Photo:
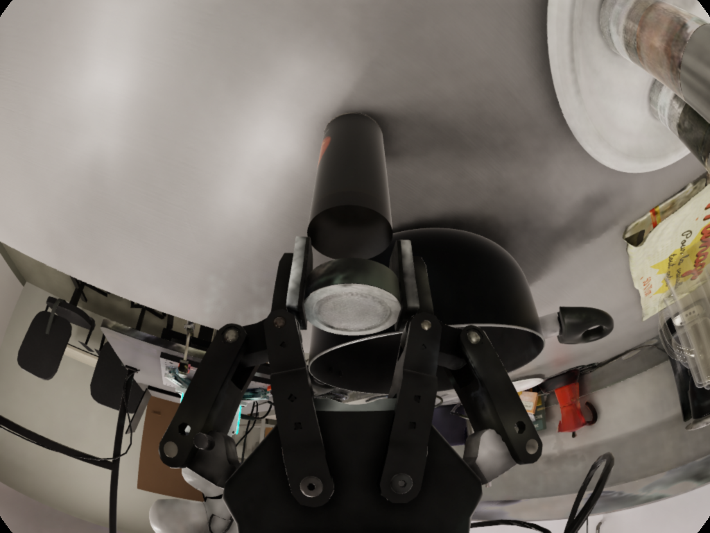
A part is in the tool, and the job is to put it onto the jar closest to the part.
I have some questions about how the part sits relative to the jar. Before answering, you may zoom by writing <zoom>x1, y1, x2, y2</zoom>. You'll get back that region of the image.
<zoom>280, 180, 440, 340</zoom>
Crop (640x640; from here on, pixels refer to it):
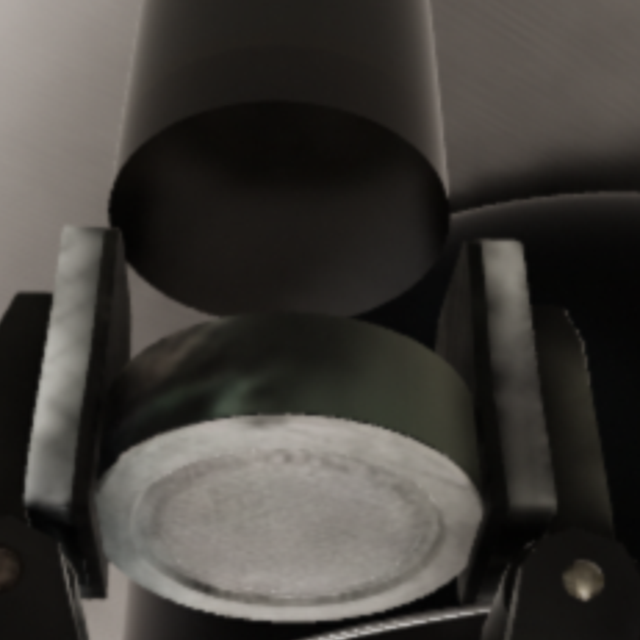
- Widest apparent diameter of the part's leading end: 375 px
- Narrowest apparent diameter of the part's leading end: 214 px
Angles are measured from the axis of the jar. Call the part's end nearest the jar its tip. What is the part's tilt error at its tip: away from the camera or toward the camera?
The tip is off by 4° away from the camera.
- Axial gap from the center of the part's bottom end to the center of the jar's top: 25.8 mm
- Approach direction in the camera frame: [0.01, -0.82, 0.57]
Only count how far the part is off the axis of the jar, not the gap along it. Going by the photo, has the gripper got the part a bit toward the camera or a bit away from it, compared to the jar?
A bit away from the camera, 4.1 mm.
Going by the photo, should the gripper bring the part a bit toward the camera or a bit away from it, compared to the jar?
A bit toward the camera, 4.1 mm.
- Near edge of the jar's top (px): [280, 100]
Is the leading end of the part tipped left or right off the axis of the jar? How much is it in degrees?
0 degrees
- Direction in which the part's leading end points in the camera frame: [0.01, -0.78, 0.63]
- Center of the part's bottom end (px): [289, 433]
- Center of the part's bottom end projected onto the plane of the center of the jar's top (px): [293, 248]
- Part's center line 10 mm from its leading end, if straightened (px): [288, 516]
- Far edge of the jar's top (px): [277, 326]
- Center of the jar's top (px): [278, 225]
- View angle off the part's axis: 55 degrees
